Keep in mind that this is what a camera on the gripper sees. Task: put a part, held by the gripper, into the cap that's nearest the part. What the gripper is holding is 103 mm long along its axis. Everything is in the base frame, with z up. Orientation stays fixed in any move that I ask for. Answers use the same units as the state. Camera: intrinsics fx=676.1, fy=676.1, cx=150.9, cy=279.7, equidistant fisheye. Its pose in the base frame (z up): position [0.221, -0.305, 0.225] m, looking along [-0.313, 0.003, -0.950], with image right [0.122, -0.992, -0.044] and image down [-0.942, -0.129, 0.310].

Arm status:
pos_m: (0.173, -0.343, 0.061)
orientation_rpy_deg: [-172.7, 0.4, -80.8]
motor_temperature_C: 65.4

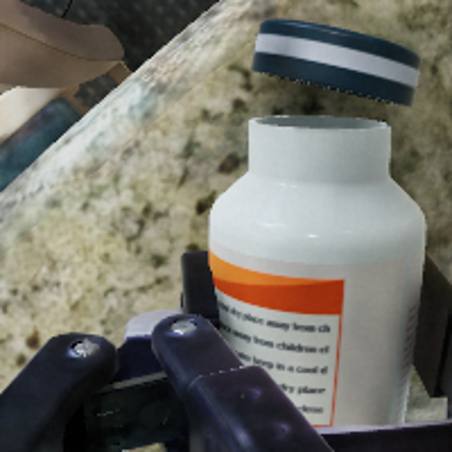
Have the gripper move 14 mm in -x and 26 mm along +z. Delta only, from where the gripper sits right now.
(-0.014, 0.000, 0.026)
